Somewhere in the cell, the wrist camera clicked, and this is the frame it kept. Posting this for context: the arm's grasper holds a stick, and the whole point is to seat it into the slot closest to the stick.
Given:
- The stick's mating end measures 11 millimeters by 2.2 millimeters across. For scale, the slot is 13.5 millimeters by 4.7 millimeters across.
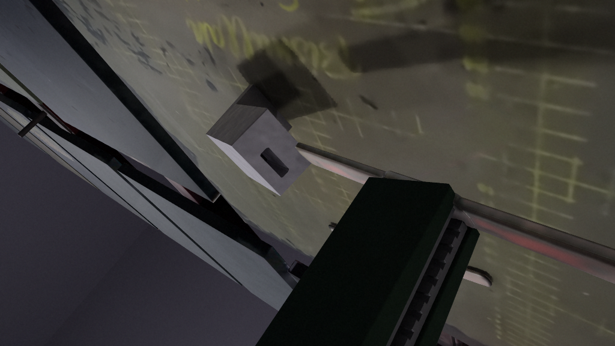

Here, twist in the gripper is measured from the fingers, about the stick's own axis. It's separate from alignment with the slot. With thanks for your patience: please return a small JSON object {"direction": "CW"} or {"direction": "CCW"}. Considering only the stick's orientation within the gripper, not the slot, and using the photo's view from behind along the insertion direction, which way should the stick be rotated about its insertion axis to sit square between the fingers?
{"direction": "CW"}
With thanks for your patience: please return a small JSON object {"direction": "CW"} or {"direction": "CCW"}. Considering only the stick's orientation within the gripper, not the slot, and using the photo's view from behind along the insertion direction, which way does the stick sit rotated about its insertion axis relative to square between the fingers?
{"direction": "CCW"}
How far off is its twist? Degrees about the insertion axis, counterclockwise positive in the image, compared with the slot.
+5
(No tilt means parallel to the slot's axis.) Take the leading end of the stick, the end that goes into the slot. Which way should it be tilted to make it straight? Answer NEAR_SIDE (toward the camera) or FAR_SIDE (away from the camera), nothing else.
FAR_SIDE
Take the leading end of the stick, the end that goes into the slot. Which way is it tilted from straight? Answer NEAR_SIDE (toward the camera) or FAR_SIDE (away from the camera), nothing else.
NEAR_SIDE
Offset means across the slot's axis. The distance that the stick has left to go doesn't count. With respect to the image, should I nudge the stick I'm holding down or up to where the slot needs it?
down
